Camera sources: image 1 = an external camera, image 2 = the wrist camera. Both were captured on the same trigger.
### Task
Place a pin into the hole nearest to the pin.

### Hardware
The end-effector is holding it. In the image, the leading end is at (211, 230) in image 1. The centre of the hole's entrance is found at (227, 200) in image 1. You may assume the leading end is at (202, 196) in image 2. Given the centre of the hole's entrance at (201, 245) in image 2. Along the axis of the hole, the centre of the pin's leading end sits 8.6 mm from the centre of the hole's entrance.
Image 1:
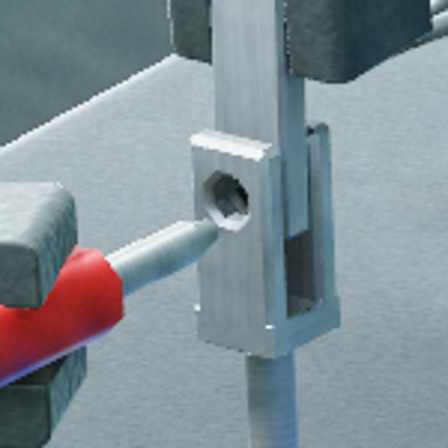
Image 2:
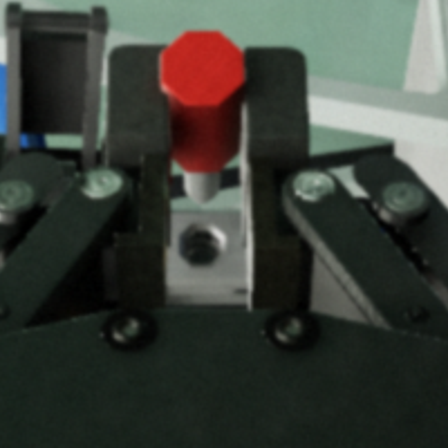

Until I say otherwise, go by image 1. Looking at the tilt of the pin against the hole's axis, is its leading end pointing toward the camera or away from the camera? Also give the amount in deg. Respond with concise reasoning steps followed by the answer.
Leading end at (211, 230)
30 mm back along its center line: (42, 312)
If it were straight, that would be at (33, 311)
The difference has a component of 7.6 px toward the camera
At about 6.05 px/mm, that's 7.6 / 6.05 = 1.3 mm
Its tail end leans asin(1.3 / 30) = 2° that way, so its leading end points away from the camera
=> Away, 2 degrees
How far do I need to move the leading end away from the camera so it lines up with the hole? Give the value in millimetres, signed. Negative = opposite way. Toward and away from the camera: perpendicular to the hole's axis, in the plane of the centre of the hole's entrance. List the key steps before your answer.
Image 1: leading end at (211, 230), hole at (227, 200)
Image 2: leading end at (202, 196), hole at (201, 245)
Let g be the gap along the axis, d the offset away from image 1's camera, and s the offset downward in image 1
s ≈ 2.5 mm
In image 1 it looks 3.1 mm out along the axis: 0.71 g + 0.7 d = 3.1
In image 2 it looks 7.2 mm out along the axis: 0.28 g - 0.82 d + 0.5 s = 7.2
Solving: g = 8.6 mm, d = -4.3 mm
=> 4.3
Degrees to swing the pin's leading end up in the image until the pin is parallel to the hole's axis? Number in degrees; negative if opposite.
-1
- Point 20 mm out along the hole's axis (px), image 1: (113, 251)
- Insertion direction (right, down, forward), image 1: [0.66, -0.30, 0.69]
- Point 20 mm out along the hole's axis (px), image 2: (202, 204)
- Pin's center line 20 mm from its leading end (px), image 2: (202, 143)
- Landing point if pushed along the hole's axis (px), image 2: (201, 214)
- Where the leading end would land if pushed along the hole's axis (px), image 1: (259, 208)
